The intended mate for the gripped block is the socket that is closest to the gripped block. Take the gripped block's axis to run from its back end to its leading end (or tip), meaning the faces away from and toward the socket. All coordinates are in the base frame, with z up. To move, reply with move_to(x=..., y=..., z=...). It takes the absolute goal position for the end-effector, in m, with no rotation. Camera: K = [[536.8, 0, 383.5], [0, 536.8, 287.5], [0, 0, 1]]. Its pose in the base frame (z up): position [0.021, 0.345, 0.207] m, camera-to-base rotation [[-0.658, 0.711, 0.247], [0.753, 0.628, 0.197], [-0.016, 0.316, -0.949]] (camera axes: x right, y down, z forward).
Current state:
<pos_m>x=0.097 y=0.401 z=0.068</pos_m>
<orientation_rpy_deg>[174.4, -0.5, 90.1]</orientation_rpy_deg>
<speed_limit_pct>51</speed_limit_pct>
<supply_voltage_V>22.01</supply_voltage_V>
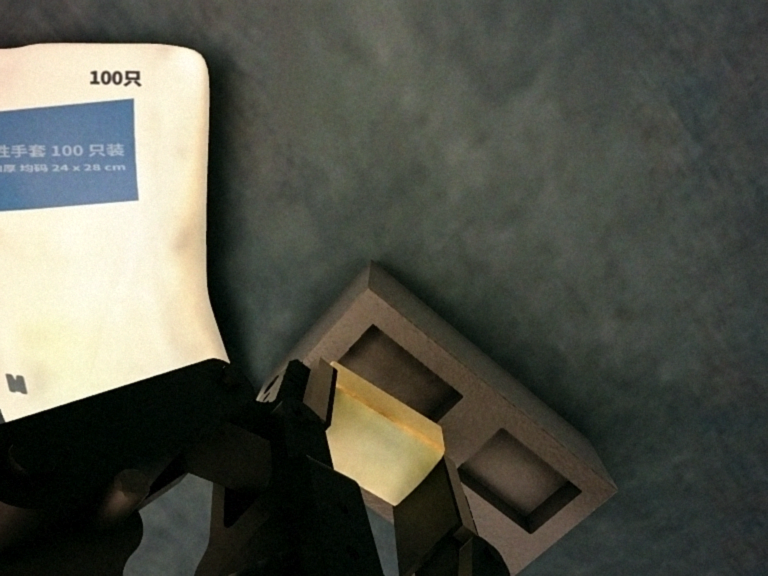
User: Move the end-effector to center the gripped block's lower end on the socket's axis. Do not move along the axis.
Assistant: move_to(x=0.092, y=0.408, z=0.068)
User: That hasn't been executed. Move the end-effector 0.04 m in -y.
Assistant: move_to(x=0.097, y=0.361, z=0.068)
